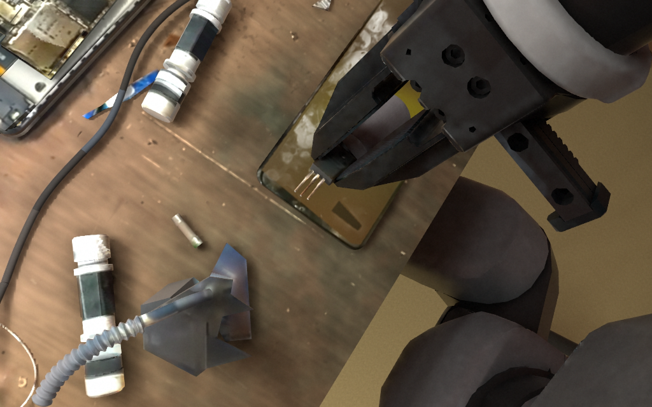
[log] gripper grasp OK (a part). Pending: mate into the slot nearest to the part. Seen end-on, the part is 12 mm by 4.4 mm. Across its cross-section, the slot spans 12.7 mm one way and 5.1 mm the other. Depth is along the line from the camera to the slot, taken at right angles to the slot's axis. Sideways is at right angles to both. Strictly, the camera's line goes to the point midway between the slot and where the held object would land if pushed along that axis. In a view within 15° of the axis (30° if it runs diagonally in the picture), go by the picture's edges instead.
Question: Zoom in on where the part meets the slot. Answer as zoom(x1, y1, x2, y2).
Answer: zoom(290, 110, 390, 210)
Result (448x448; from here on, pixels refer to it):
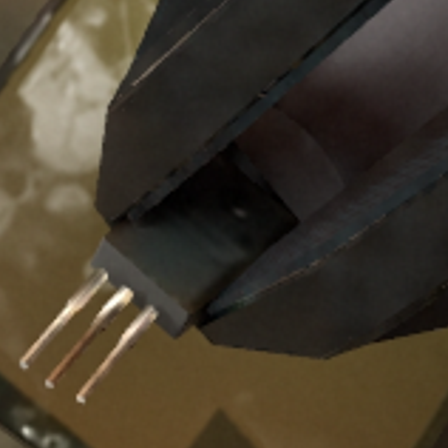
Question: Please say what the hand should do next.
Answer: Twist the part 15° clockwise, as seen from its tail end. Then slide it straight in.
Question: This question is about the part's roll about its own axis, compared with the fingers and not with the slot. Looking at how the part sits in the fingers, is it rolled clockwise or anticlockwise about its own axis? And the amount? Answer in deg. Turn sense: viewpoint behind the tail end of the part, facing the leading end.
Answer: anticlockwise, 13°
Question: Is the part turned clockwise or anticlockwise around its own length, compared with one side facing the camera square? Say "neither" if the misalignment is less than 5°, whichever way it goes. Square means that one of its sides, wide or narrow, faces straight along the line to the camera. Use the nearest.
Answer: anticlockwise
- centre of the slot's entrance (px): x=255, y=194
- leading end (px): x=249, y=197
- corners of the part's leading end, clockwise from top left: x=211, y=144, x=303, y=224, x=286, y=249, x=196, y=170
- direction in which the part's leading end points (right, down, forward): [0.58, -0.57, 0.57]
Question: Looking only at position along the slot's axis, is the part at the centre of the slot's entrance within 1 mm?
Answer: yes
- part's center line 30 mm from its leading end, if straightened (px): x=61, y=375
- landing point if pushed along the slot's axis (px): x=253, y=193
